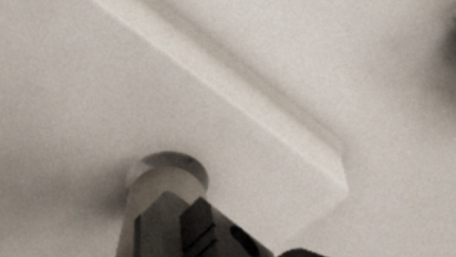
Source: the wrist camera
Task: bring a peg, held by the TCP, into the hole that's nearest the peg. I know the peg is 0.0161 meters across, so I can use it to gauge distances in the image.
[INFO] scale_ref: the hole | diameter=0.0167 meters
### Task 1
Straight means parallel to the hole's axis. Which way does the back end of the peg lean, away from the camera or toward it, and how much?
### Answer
Toward the camera, 16 degrees.
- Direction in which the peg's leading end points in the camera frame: [0.02, -0.34, 0.94]

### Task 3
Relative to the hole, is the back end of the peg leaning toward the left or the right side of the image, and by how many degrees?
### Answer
Toward the left side, 4 degrees

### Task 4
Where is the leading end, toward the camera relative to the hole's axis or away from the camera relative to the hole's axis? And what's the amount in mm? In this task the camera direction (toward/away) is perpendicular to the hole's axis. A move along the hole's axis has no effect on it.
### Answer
Away, 0.3 mm
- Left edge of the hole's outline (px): x=126, y=183
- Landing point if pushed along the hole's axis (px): x=167, y=184
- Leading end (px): x=167, y=201
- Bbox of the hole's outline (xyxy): [126, 152, 208, 211]
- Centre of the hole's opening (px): x=167, y=183
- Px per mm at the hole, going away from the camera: 3.6
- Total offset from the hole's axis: 0.3 mm
